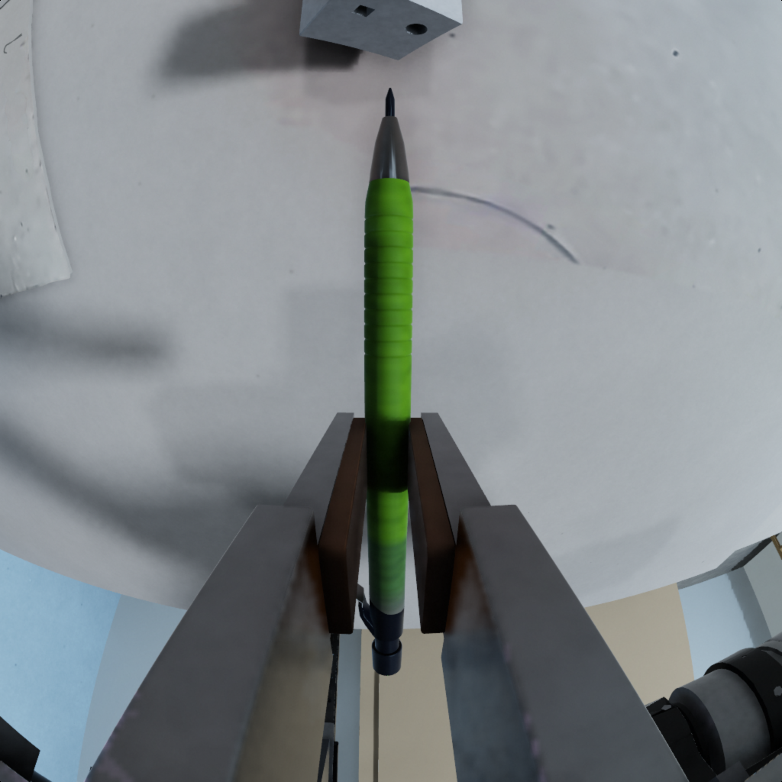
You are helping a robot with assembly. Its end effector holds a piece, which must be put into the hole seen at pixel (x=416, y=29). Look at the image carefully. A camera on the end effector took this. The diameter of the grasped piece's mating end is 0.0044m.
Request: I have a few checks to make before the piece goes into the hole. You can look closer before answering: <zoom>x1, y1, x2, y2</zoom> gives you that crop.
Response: <zoom>270, 0, 510, 240</zoom>
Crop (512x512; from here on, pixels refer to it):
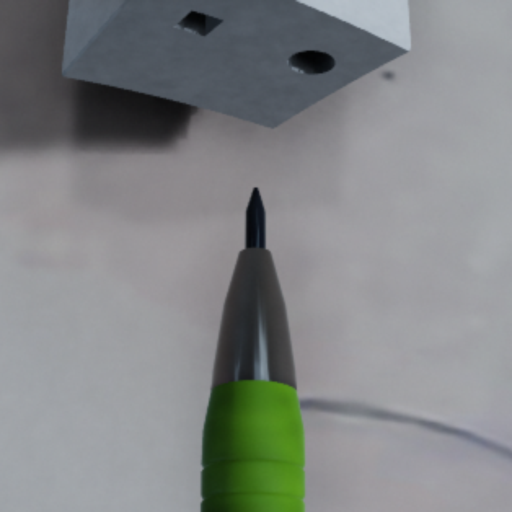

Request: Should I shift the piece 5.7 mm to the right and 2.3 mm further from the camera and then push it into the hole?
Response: No. Tilt the piece's back end 5 deg further from the camera, pivoting on its leading end. Then make that move, and guide it straight in.

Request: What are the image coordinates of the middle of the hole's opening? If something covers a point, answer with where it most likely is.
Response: (311, 62)

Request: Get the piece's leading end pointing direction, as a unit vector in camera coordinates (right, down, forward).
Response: [0.01, -0.97, -0.25]

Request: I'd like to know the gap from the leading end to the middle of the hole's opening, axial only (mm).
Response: 18.4

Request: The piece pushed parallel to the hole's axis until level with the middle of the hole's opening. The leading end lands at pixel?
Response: (257, 51)

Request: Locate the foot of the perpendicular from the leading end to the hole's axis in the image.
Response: (312, 198)
